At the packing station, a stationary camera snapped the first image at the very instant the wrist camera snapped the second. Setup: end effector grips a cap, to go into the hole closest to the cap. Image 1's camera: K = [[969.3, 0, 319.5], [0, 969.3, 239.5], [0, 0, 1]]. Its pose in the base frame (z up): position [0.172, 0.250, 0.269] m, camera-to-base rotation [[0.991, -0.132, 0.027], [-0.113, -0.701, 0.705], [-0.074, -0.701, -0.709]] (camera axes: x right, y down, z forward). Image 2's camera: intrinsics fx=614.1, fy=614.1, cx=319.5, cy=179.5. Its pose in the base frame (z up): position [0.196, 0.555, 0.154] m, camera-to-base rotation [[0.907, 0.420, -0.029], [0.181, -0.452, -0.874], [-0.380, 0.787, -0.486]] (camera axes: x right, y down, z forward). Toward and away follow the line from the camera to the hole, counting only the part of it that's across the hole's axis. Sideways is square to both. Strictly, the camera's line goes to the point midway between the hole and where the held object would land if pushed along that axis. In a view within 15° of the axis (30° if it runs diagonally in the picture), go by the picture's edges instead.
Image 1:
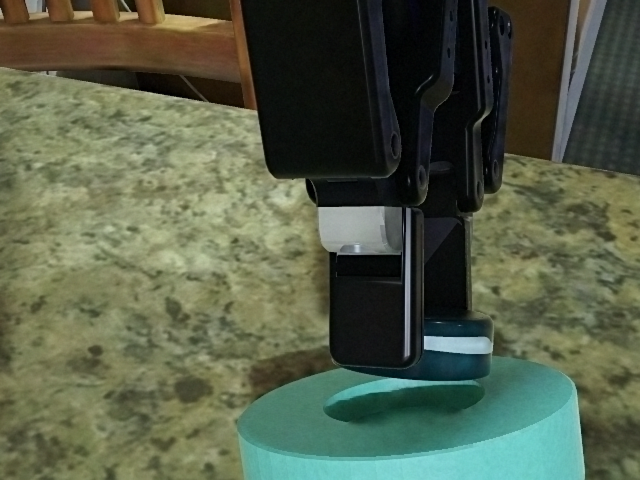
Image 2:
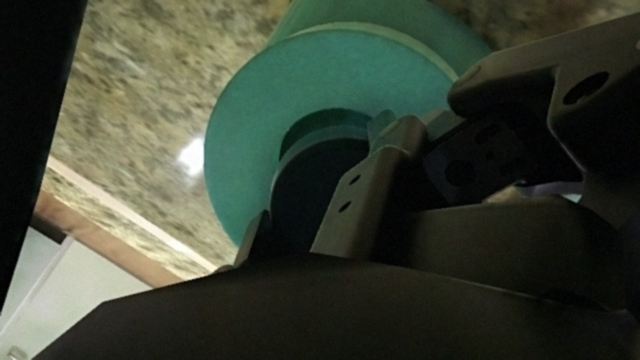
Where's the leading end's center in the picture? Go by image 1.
[410, 366]

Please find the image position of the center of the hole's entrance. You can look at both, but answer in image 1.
[403, 398]

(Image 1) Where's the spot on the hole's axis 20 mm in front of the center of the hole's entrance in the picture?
[394, 322]

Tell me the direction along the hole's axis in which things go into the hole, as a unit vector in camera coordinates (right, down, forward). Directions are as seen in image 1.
[0.13, 0.99, 0.11]

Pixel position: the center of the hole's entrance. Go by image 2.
[339, 176]

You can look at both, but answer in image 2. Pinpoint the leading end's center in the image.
[341, 192]

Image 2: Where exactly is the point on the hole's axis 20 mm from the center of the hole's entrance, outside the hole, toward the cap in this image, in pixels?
[327, 200]

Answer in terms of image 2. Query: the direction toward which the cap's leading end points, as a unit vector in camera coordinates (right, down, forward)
[-0.02, -0.35, 0.94]

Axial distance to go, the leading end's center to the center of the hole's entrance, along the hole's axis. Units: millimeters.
8.3 mm

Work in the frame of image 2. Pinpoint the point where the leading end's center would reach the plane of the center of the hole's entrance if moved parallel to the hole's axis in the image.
[345, 183]

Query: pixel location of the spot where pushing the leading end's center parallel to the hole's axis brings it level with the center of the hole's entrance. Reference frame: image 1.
[414, 397]

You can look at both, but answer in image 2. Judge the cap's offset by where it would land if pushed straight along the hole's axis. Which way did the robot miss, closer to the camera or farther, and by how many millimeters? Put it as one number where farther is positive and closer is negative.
+1.2 mm

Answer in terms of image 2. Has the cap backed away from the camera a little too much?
Yes

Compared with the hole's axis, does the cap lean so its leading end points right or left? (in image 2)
Left

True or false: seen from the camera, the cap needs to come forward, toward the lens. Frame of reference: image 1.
False

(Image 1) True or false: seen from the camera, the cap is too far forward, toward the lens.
True
